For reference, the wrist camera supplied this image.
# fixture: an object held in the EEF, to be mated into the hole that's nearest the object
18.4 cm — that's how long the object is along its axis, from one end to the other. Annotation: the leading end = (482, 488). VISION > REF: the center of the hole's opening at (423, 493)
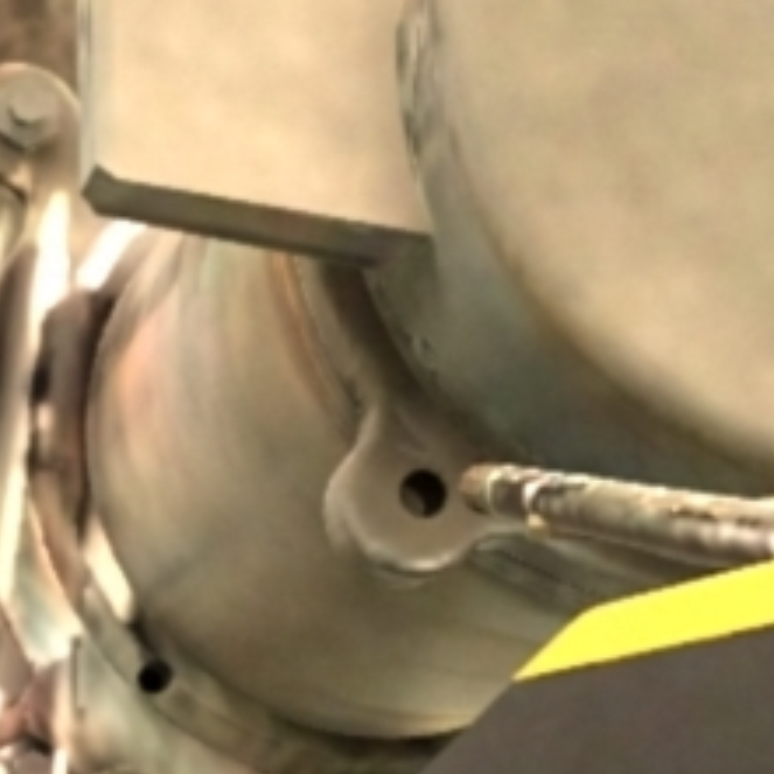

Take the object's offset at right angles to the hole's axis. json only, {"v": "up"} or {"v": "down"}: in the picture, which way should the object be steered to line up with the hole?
{"v": "up"}
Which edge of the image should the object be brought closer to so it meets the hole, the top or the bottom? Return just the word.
top
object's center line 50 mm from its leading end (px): (630, 513)
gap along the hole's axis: 27.0 mm
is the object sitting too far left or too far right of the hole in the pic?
too far left
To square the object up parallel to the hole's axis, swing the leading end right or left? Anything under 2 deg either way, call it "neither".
neither
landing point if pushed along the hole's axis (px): (414, 532)
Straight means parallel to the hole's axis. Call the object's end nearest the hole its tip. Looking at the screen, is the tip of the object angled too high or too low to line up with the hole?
Too high
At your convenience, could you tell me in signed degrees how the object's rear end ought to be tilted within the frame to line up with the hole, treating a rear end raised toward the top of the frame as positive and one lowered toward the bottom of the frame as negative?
+13°
